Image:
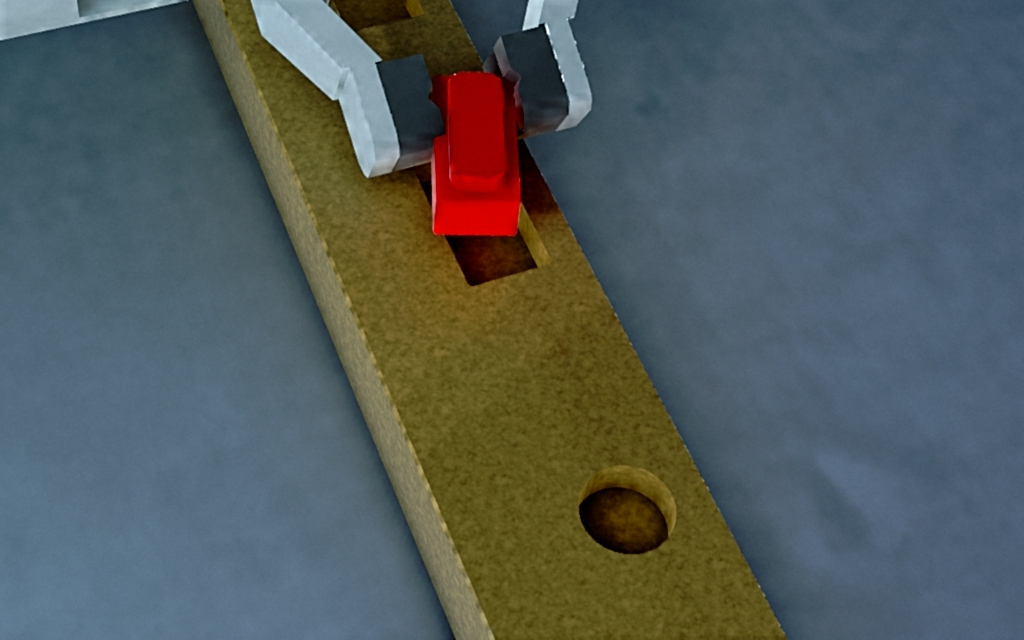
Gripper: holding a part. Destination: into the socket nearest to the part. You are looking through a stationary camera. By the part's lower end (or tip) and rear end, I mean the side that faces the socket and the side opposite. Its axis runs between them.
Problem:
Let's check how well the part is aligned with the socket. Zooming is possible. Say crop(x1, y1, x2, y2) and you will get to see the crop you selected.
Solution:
crop(350, 30, 640, 320)
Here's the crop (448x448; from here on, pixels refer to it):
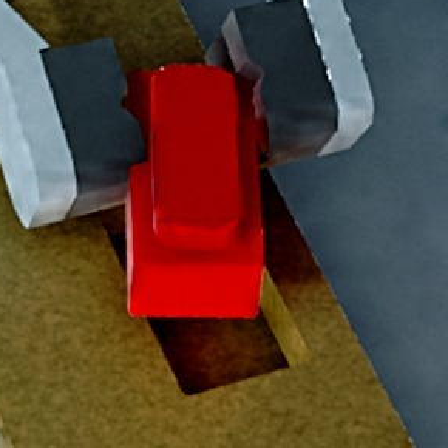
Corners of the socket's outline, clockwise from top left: [91, 201], [215, 168], [313, 359], [184, 397]
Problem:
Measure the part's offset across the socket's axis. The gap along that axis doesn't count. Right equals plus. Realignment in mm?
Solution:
2.3 mm
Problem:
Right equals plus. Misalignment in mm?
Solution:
-2.3 mm
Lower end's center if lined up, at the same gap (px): [205, 239]
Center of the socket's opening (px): [200, 279]
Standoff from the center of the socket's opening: 8.2 mm
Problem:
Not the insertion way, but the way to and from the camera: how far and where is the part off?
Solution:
3.2 mm too far from the camera
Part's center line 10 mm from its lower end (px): [194, 165]
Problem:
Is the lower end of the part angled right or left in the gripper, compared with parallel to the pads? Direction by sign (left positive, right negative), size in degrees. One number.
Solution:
0
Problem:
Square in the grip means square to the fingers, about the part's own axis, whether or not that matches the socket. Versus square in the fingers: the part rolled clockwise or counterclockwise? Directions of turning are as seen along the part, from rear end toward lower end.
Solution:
Clockwise
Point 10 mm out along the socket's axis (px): [206, 230]
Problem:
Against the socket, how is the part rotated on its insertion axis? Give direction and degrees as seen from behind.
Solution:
Clockwise 20°
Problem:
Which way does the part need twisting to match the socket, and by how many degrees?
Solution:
Counterclockwise, 20°
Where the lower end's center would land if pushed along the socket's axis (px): [184, 257]
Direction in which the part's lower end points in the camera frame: [-0.08, 0.56, 0.82]
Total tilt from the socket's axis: 1°
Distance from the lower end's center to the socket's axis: 3.9 mm
